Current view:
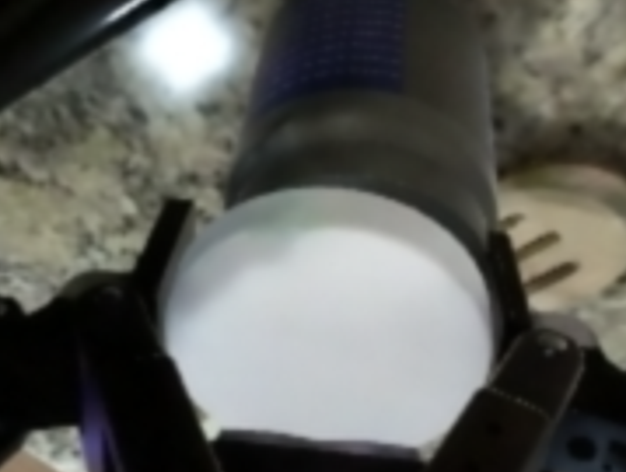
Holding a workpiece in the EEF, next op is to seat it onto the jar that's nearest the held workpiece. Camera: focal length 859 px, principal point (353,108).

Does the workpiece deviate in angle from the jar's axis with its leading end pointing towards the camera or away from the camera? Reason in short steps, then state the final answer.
If it were straight, the workpiece would be seen about 52° from end-on
It's seen about 45° from end-on
Its tail end leans 52 - 45 = 7° towards the camera, so its leading end points away from the camera
So: Away

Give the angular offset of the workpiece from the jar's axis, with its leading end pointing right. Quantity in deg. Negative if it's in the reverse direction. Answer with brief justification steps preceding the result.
Leading end at (330,314)
10 mm back along its center line: (326,351)
If it were straight, that would be at (325,355)
The difference has a component of 0.3 px right
At about 5.08 px/mm, that's 0.3 / 5.08 = 0.1 mm
Its tail end leans asin(0.1 / 10) = 1° that way, so its leading end points left
So: -1

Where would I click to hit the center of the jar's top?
(355,275)

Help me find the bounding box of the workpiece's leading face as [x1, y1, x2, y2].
[174, 185, 488, 421]

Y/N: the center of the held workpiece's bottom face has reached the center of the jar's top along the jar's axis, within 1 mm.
No

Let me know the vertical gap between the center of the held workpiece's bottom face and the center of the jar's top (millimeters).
11.3

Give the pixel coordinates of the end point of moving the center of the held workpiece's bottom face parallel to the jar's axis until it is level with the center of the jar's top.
(335,273)

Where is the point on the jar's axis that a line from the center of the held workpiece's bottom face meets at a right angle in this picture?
(350,317)
